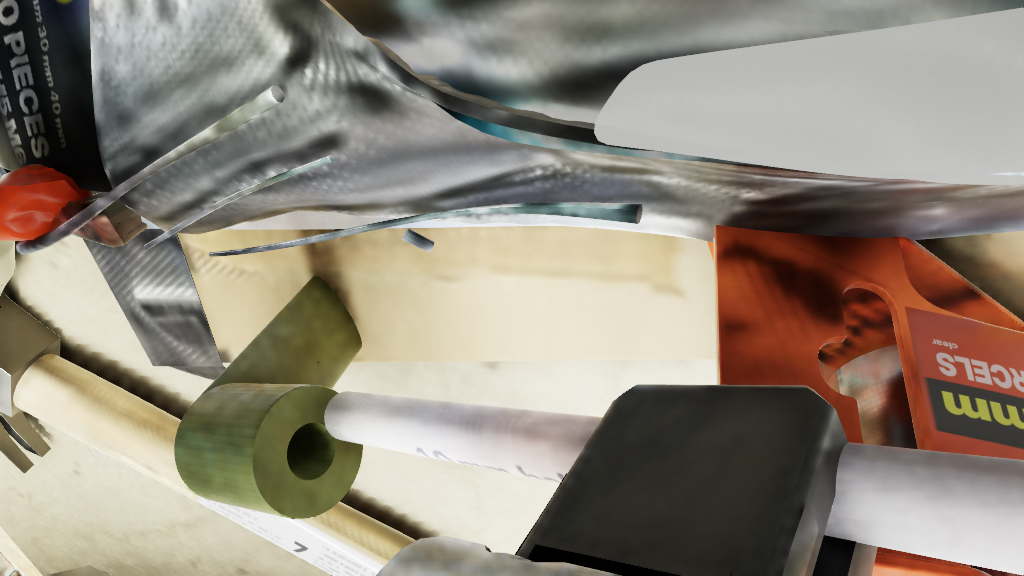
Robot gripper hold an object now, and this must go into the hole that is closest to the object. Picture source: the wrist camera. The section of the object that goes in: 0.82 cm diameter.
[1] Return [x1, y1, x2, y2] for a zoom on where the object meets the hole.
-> [260, 310, 510, 560]
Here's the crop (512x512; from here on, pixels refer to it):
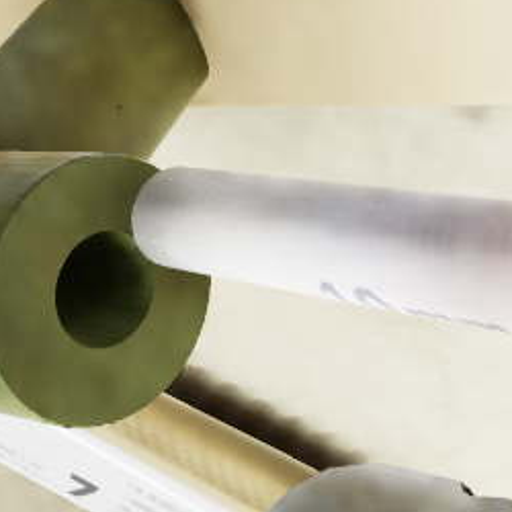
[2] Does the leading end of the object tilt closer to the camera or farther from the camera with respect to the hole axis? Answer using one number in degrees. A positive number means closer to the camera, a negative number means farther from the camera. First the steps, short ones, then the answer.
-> Leading end at (173, 215)
30 mm back along its center line: (407, 250)
If it were straight, that would be at (442, 232)
The difference has a component of 30.6 px closer to the camera
At about 9.84 px/mm, that's 30.6 / 9.84 = 3.1 mm
Its back end leans asin(3.1 / 30) = 6° that way, so its leading end points farther from the camera
=> -6
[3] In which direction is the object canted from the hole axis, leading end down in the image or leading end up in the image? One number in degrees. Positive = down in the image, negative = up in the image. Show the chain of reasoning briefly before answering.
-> Leading end at (173, 215)
30 mm back along its center line: (407, 250)
If it were straight, that would be at (442, 232)
The difference has a component of 21.7 px down in the image
At about 14.82 px/mm, that's 21.7 / 14.82 = 1.5 mm
Its back end leans asin(1.5 / 30) = 3° that way, so its leading end points up in the image
=> -3
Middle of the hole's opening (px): (106, 289)
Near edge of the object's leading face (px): (129, 210)
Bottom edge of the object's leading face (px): (164, 265)
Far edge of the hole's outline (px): (153, 292)
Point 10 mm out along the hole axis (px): (179, 298)
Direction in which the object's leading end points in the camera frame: [-0.70, 0.05, 0.71]
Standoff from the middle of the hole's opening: 7.6 mm
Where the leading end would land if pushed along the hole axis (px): (117, 212)
